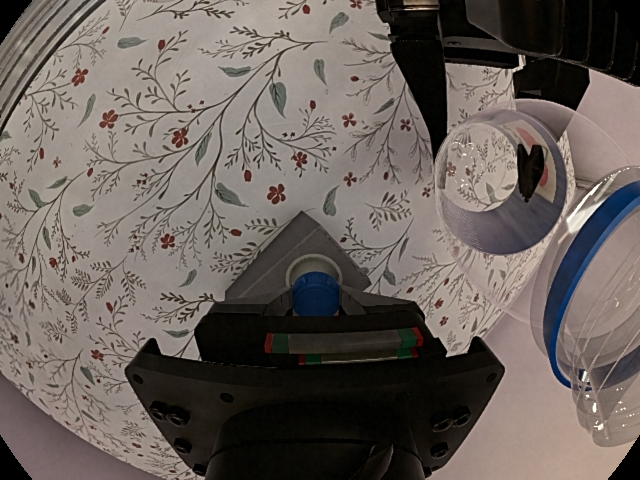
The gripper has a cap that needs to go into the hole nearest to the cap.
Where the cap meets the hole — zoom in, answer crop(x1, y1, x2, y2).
crop(250, 240, 350, 340)
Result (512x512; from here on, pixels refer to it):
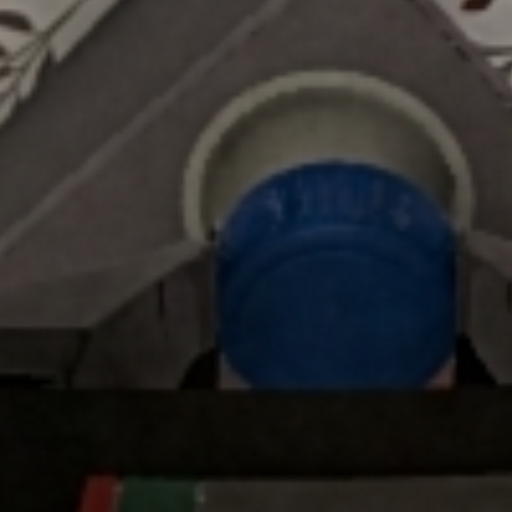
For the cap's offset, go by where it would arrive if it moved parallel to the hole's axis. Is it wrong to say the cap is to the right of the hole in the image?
No
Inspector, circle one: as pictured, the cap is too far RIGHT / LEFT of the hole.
Right
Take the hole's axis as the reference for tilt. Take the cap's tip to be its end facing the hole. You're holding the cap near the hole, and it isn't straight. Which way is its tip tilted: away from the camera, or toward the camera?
toward
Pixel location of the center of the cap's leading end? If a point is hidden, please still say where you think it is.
(337, 264)
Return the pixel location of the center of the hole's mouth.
(327, 208)
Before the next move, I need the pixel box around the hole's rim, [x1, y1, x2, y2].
[198, 86, 456, 320]
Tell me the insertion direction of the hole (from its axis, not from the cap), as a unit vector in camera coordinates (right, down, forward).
[0.01, -0.27, 0.96]
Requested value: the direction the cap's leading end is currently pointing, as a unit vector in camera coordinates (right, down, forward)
[0.00, -0.42, 0.91]
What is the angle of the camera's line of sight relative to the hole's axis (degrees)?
24.9
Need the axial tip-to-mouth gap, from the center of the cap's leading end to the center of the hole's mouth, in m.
0.0158
